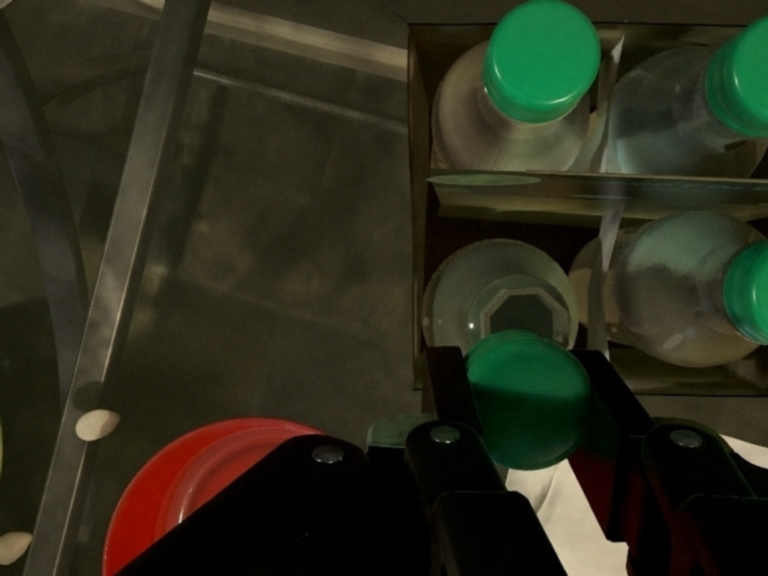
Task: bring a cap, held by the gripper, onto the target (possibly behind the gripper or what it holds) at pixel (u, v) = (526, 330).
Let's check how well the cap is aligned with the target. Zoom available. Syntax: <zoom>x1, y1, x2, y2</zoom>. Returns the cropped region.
<zoom>350, 180, 660, 490</zoom>
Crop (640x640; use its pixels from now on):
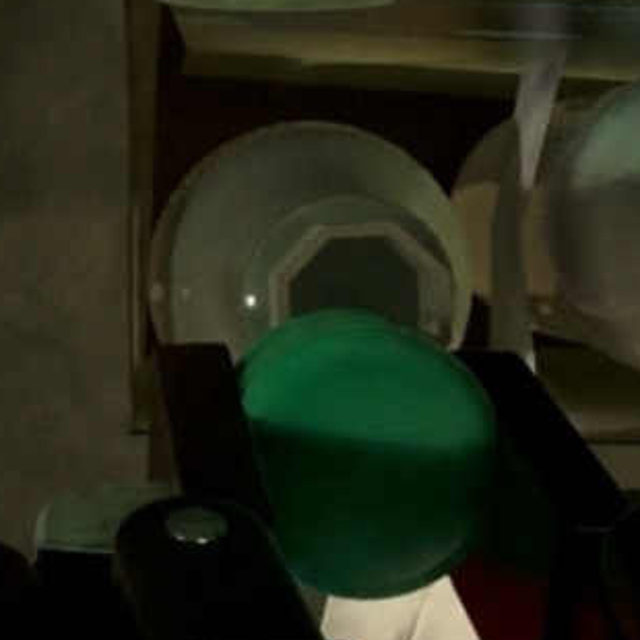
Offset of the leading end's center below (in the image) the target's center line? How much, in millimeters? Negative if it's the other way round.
+11.4
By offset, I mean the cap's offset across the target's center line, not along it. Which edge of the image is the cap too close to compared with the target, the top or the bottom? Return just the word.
bottom
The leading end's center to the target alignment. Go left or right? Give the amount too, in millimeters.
Right, 4.6 mm
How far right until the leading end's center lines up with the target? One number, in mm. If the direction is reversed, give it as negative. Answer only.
+4.6
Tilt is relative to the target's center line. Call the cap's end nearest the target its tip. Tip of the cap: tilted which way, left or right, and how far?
4° to the left
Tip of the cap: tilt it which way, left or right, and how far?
4° to the right
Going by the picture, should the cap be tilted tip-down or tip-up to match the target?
tip-down
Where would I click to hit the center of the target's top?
(363,309)
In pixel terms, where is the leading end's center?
(338,434)
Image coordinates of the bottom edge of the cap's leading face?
(337,559)
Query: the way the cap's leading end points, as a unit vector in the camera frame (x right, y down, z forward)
[-0.01, -0.06, 1.00]
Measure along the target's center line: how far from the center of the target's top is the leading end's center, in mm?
Unclear when looking along the axis: about 5 to 24 mm. A side view would help.
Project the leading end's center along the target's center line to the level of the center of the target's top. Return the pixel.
(321,412)
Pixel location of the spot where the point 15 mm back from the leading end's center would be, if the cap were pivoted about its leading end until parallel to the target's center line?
(357,457)
